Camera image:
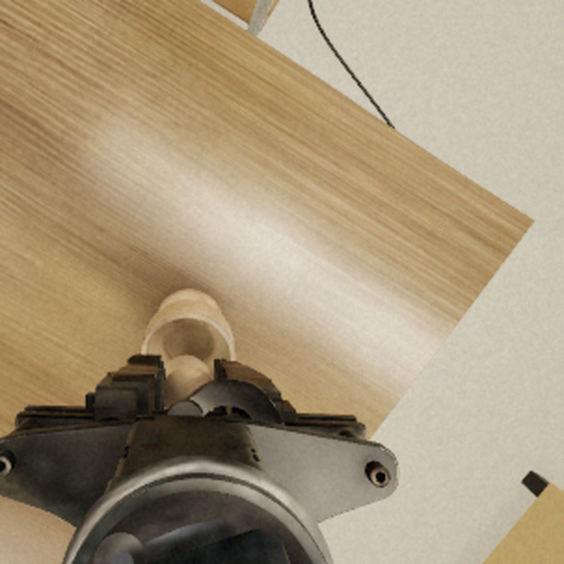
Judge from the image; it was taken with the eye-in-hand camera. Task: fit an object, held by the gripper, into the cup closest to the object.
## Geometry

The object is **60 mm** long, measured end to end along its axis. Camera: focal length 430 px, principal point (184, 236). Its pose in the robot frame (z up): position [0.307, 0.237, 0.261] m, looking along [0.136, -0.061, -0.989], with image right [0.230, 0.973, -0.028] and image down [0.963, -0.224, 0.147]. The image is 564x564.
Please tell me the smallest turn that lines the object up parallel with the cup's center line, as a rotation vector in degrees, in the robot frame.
[8, 21, 0]
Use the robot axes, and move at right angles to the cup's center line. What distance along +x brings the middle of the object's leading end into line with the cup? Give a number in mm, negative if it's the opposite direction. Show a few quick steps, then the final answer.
Move right ≈ 0.6 mm, along [0.27, 0.96, 0.00]
Move to the far side ≈ -8.8 mm, along [0.96, -0.27, 0.00]
x: 0.6 × 0.27 + -8.8 × 0.96 = -8.3 mm
So: -8.3
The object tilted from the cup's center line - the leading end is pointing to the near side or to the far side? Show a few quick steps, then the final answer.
Leading end at (185, 381)
50 mm back along its center line: (188, 392)
If it were straight, that would be at (182, 445)
The difference has a component of 47.5 px to the near side
At about 2.47 px/mm, that's 47.5 / 2.47 = 19.2 mm
Its rear end leans asin(19.2 / 50) = 23° that way, so its leading end points to the far side
So: Far side
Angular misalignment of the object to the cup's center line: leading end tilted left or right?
Left
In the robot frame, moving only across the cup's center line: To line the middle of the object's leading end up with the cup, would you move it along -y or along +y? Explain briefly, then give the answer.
Move right ≈ 0.6 mm, along [0.27, 0.96, 0.00]
Move to the far side ≈ -8.8 mm, along [0.96, -0.27, 0.00]
y: 0.6 × 0.96 + -8.8 × -0.27 = 3.0 mm
So: +y
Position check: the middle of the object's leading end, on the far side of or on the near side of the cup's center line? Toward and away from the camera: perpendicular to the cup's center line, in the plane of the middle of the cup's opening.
Far side
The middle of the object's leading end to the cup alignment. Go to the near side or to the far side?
Near side
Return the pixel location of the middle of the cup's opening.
(188, 358)
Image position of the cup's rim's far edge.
(186, 397)
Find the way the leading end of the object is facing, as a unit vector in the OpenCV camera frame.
[-0.02, 0.24, 0.97]
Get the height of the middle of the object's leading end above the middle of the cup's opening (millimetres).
7.0 mm
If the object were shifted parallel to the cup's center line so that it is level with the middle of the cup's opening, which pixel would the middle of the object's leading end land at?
(186, 374)
